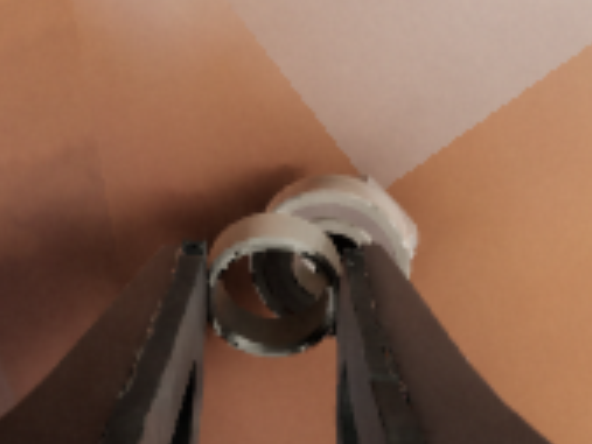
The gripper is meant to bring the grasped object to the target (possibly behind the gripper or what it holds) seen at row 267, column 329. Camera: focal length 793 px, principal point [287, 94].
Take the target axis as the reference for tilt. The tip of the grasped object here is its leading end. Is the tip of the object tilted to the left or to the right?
The tip is tilted to the left.
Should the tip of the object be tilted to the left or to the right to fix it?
The tip should be tilted to the right.
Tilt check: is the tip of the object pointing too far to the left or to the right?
left
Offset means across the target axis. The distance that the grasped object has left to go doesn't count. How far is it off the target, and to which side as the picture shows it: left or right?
7.0 mm to the left
